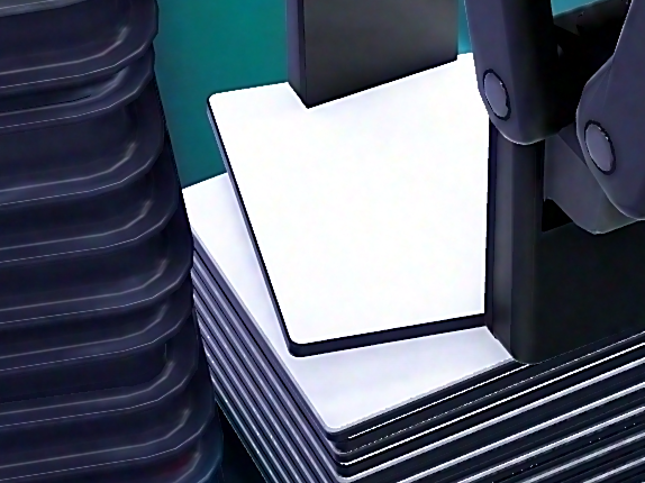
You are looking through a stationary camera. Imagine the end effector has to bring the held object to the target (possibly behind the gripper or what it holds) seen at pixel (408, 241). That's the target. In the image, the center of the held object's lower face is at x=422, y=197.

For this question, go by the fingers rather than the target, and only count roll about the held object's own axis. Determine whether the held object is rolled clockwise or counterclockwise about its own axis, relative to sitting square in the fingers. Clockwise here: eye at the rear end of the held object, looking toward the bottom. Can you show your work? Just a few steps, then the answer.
Across its bottom, its midline runs from x=245, y=227 to x=598, y=168
Square in the fingers, that would run from x=259, y=253 to x=580, y=144
So it's rolled about 13° clockwise
Final answer: Clockwise
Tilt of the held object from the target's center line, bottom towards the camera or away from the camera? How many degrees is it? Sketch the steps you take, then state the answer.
If it were straight, the held object would be seen about 47° from end-on
It's seen about 48° from end-on
Its rear end leans 48 - 47 = 1° away from the camera, so its bottom points towards the camera
Final answer: 1 degree towards
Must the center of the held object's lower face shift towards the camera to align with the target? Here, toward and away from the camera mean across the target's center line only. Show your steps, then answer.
Bottom at x=422, y=197, target at x=408, y=241
Gap along the axis ≈ 4.3 mm
Pushed straight on, it lands at x=425, y=222
Its miss has a component of 17.9 px away from the camera
Scale that way ≈ 5.51 px/mm
Offset = 17.9 / 5.51 = 3.2 mm
Final answer: Yes
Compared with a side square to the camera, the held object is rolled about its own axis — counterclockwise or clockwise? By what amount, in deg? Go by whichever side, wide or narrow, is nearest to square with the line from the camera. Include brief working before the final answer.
Across its bottom, its midline runs from x=245, y=227 to x=598, y=168
Square to the camera, that would run from x=241, y=191 to x=607, y=204
So it's rolled about 17° counterclockwise
Final answer: 17 degrees counterclockwise
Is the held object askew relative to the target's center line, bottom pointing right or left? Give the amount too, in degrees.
5 degrees left
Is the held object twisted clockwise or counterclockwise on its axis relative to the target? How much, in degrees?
12 degrees clockwise
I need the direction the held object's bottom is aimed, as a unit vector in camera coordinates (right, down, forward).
[0.06, 0.77, 0.63]
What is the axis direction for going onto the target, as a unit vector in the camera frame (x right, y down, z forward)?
[0.15, 0.76, 0.64]
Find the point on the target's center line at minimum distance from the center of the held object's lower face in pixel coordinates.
x=405, y=217
